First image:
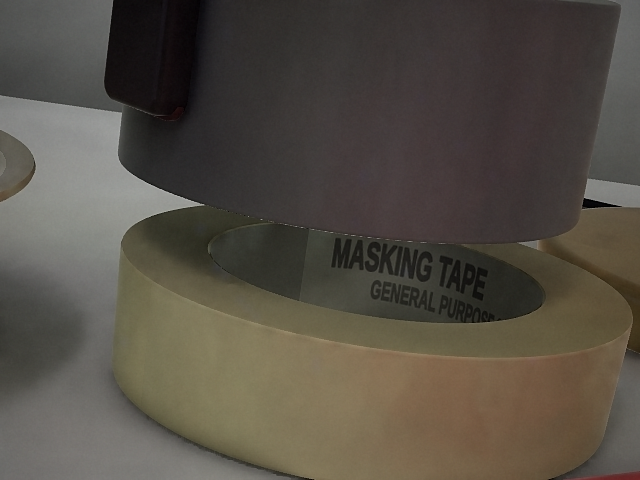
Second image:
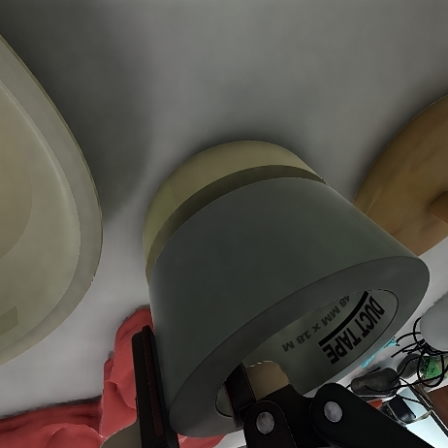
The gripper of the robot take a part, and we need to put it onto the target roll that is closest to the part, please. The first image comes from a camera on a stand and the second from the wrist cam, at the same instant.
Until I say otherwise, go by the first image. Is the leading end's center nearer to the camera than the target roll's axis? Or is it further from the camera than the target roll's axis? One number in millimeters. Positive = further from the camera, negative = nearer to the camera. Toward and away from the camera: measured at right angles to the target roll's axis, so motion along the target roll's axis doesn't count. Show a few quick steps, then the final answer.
The first image: leading end at (348, 180), target roll at (376, 264)
The second image: leading end at (262, 272), target roll at (255, 259)
Let g be the gap along the axis, d the offset away from the first image's camera, and s the offset to the right in the first image
s ≈ -8.8 mm
In the first image it looks 17.8 mm out along the axis: 0.97 g + 0.26 d = 17.8
In the second image it looks -0.3 mm across the axis (right is positive): 0.89 d + 0.46 s = -0.3
Solving: g = 17.2 mm, d = 4.2 mm
Final answer: 4.2

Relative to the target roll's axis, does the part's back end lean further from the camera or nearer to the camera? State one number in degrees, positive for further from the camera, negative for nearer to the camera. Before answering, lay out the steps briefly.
If it were straight, the part would be seen about 79° from end-on
It's seen about 79° from end-on
Its back end leans 79 - 79 = 0°
Final answer: 0

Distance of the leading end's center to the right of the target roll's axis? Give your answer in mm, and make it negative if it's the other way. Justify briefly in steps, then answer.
Leading end at (348, 180), target roll at (376, 264)
Gap along the axis ≈ 17.3 mm
Pushed straight on, it lands at (338, 254)
Its miss has a component of 39.0 px to the left
Scale that way ≈ 4.42 px/mm
Offset = 39.0 / 4.42 = 8.8 mm
Final answer: -8.8

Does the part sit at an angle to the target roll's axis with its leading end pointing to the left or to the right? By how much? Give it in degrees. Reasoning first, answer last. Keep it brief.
Leading end at (348, 180)
30 mm back along its center line: (368, 47)
If it were straight, that would be at (367, 47)
The difference has a component of 0.8 px to the right
At about 4.57 px/mm, that's 0.8 / 4.57 = 0.2 mm
Its back end leans asin(0.2 / 30) = 0° that way
Final answer: 0°

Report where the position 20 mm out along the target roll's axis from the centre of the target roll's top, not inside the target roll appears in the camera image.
(389, 178)

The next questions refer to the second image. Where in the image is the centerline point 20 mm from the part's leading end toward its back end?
(280, 304)

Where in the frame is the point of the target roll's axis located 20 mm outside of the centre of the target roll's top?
(270, 285)

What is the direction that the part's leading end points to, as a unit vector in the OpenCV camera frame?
[-0.41, -0.60, 0.68]

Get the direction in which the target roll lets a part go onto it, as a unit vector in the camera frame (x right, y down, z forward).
[-0.41, -0.60, 0.69]

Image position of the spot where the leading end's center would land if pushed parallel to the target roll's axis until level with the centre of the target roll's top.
(249, 249)

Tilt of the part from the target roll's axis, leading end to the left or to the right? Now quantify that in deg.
0°

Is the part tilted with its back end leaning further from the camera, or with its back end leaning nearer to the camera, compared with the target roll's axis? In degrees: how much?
0°
